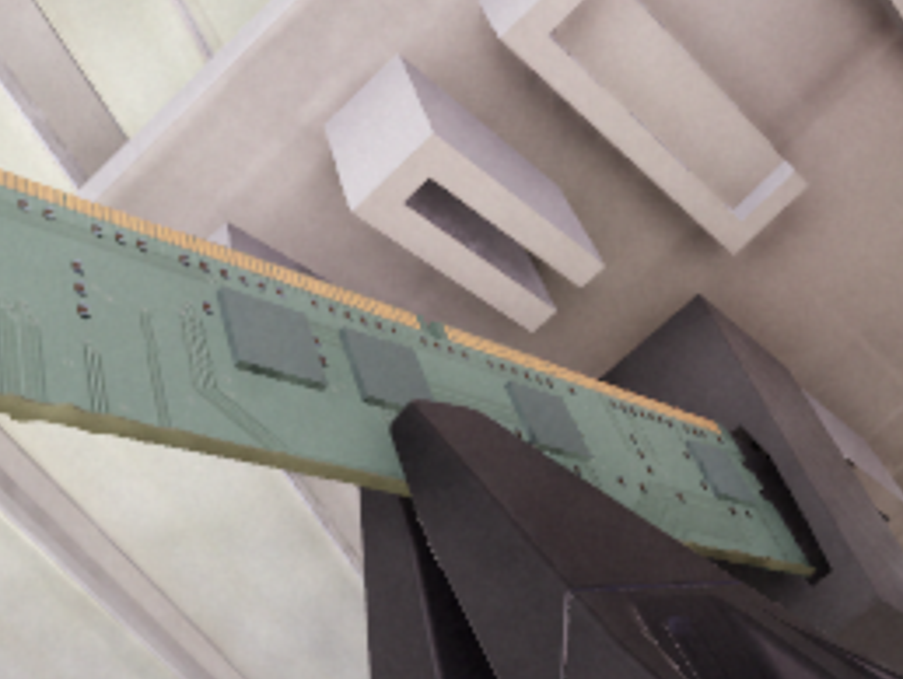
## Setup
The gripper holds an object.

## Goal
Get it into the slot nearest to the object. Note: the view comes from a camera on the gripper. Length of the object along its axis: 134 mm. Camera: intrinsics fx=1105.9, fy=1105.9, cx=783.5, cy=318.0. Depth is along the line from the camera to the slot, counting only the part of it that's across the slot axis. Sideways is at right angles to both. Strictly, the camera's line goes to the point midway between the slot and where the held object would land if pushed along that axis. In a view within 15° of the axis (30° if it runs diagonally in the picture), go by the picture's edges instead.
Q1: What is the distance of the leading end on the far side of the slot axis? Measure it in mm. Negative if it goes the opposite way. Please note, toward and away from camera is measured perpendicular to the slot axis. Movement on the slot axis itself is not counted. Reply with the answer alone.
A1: 0.1
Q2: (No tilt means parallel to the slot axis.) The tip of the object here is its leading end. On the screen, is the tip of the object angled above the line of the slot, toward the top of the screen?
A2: Yes
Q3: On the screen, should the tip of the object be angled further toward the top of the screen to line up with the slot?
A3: No
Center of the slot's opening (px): (774, 500)
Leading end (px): (766, 496)
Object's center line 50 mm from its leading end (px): (534, 429)
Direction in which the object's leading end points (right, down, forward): [0.57, 0.29, 0.77]
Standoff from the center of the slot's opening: 2.2 mm
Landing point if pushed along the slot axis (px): (773, 501)
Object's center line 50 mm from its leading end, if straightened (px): (560, 360)
